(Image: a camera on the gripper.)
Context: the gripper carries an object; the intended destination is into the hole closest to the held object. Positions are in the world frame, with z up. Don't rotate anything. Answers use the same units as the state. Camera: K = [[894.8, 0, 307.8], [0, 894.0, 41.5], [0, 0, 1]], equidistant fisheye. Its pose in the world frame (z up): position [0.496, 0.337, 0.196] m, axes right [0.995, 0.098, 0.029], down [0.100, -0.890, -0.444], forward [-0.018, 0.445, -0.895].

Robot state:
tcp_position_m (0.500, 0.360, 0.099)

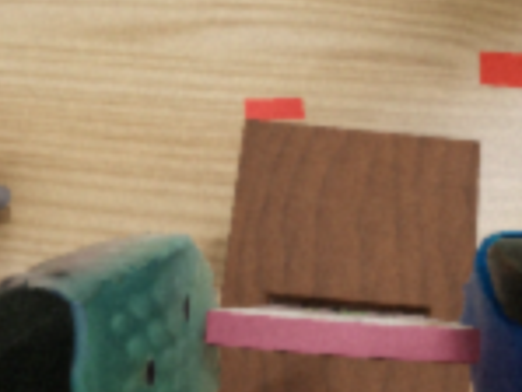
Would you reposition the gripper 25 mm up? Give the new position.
(0.500, 0.360, 0.124)
